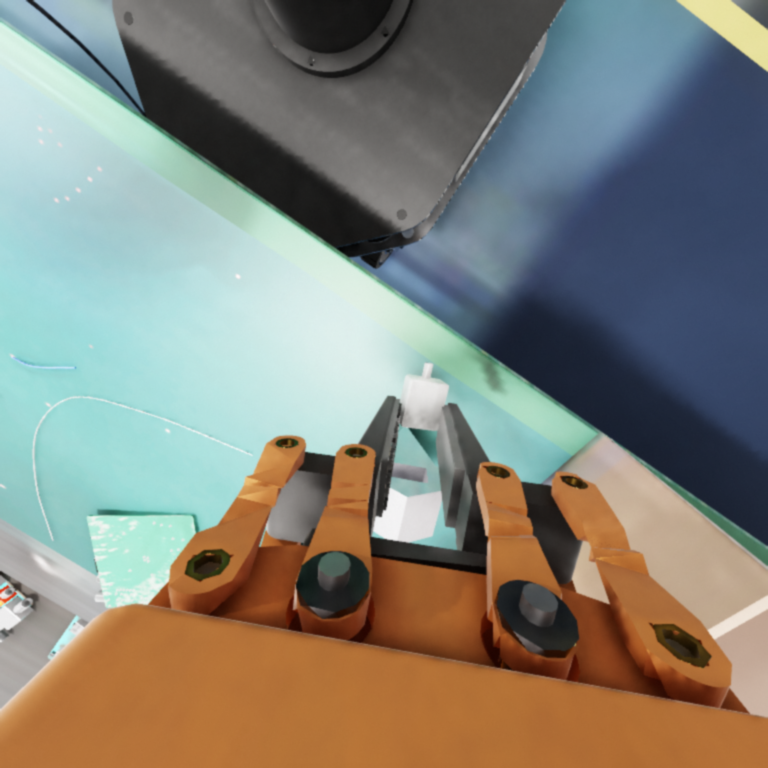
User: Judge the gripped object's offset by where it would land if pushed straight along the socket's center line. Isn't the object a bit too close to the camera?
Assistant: Yes
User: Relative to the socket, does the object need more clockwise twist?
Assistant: Yes.
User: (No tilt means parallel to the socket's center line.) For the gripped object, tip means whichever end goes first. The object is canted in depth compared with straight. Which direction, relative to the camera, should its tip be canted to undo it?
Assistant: Away from the camera
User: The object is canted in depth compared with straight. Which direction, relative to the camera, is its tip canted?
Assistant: Toward the camera
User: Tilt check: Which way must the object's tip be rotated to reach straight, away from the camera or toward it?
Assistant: The tip must be rotated 5° away from the camera.
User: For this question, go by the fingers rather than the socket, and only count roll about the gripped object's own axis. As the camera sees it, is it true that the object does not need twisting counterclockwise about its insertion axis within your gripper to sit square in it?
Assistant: Yes
